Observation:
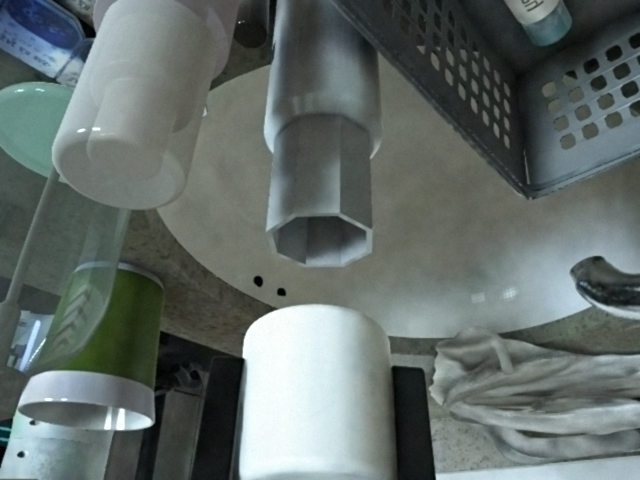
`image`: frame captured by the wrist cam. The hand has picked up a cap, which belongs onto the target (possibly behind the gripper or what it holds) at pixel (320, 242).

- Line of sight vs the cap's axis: 62°
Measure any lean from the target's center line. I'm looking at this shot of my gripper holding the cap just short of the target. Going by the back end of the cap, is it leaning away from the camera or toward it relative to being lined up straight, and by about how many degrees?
Toward the camera, 8°
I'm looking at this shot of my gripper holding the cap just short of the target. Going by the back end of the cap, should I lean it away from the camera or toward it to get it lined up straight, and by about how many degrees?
Away from the camera, 8°
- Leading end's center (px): [316, 338]
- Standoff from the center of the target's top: 25.2 mm
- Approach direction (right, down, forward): [0.03, -0.85, 0.52]
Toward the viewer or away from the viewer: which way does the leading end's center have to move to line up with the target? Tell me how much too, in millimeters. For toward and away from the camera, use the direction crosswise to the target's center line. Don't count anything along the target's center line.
3.1 mm toward
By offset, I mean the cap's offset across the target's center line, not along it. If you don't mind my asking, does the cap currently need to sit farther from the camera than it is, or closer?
closer
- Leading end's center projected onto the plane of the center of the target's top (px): [319, 248]
